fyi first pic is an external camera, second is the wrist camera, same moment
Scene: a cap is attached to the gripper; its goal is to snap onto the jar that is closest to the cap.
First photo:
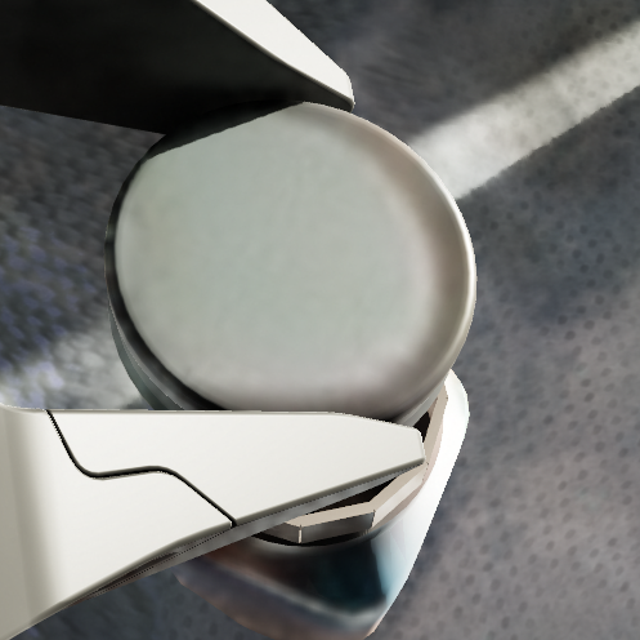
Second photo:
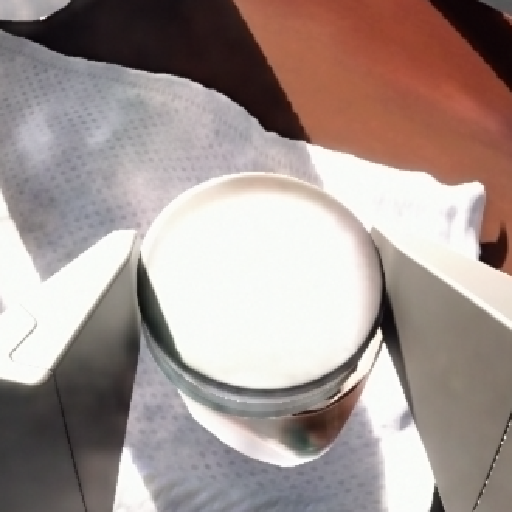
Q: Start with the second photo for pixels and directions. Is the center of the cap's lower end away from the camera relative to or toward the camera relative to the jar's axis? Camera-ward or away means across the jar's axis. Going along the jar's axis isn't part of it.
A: Toward

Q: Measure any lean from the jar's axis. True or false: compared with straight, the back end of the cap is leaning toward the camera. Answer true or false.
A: false

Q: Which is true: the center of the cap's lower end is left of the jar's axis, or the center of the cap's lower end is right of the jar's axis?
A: Left

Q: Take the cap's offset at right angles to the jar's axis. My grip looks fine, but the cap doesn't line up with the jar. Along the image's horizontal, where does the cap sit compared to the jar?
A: To the left of it.
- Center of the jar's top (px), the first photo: [307, 389]
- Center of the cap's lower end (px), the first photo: [289, 305]
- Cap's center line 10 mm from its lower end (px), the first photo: [296, 270]
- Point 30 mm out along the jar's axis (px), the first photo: [310, 286]
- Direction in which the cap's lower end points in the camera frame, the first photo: [-0.27, 0.25, 0.93]
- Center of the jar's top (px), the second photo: [295, 313]
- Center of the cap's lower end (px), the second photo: [257, 305]
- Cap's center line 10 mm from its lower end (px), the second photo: [261, 280]
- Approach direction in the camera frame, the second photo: [0.02, 0.40, 0.92]
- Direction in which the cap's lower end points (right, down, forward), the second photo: [-0.01, 0.47, 0.88]
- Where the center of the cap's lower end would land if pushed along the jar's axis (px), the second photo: [254, 320]
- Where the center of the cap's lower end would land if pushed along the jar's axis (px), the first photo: [290, 333]

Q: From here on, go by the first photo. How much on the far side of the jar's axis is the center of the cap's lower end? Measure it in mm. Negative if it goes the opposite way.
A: 7.7

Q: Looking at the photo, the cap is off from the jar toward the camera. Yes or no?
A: No
